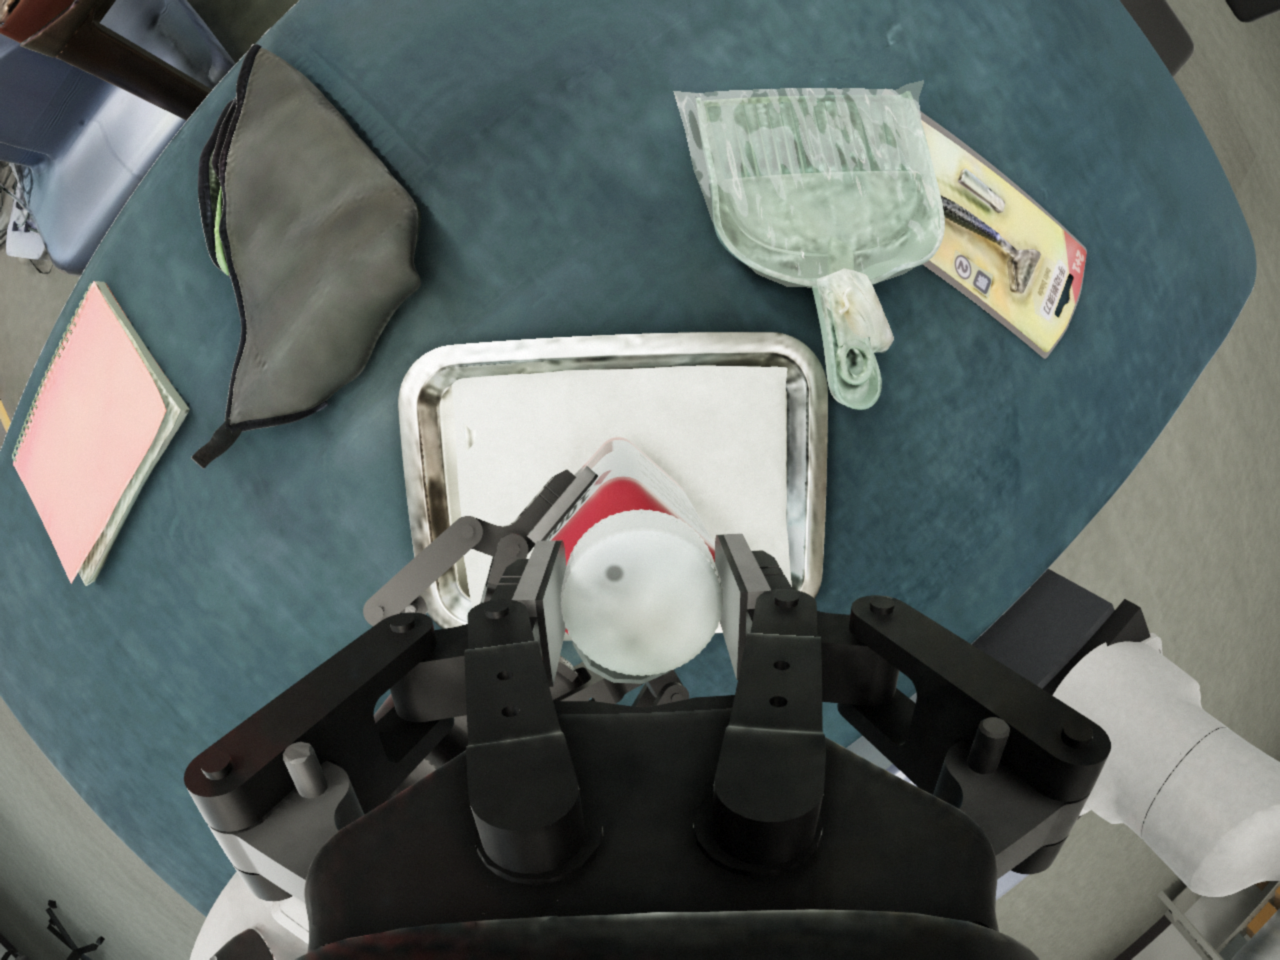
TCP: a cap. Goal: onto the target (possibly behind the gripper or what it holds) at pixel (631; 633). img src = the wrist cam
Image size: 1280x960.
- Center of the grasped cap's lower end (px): [640, 580]
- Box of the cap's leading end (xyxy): [566, 508, 715, 646]
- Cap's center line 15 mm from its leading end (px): [642, 603]
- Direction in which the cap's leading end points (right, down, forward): [-0.03, -0.21, 0.98]
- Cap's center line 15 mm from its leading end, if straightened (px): [643, 602]
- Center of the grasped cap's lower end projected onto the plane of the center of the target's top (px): [639, 573]
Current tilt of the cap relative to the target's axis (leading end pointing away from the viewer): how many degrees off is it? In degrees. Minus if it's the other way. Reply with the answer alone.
-1
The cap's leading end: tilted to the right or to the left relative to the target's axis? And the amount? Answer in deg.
Right, 1°
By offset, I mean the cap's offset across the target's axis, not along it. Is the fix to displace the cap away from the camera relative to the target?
Yes
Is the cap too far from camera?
No
